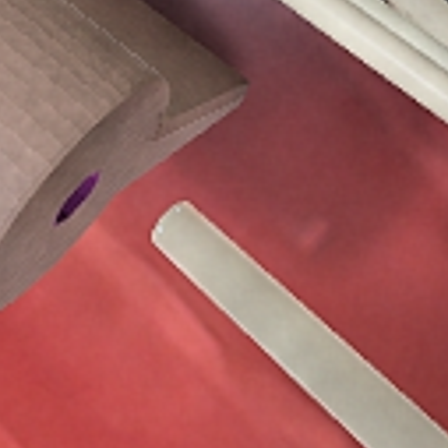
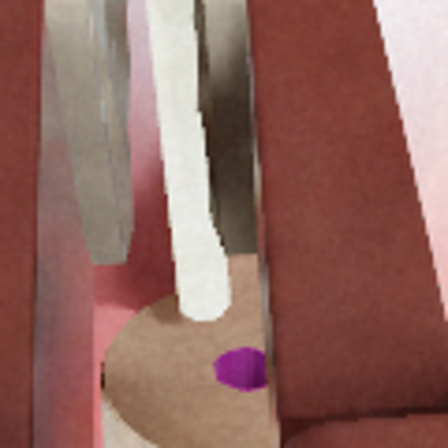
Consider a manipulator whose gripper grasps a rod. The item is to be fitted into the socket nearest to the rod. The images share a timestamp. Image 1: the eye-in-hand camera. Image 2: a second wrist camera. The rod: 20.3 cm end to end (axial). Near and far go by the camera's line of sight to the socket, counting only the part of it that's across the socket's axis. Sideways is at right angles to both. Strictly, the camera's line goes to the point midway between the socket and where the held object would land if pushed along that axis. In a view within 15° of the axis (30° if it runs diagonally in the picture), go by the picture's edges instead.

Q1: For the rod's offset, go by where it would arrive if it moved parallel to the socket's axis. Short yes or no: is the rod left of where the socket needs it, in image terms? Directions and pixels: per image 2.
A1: Yes

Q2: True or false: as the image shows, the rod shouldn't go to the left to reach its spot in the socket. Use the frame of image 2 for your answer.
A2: True

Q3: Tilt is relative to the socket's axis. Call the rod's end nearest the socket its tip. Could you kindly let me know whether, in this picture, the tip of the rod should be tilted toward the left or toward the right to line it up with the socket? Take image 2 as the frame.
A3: The tip should be tilted toward the left.

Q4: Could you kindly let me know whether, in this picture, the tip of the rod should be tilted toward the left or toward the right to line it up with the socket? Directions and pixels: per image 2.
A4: The tip should be tilted toward the left.

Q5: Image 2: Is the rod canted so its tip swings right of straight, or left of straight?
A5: Right

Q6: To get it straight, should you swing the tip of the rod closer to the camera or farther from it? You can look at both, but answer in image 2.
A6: closer
